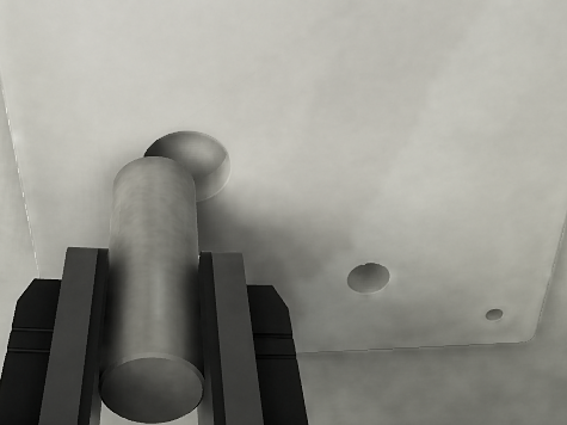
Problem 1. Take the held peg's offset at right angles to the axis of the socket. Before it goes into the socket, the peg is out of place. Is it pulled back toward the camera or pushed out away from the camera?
Pushed out
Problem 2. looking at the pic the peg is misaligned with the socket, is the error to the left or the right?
to the left
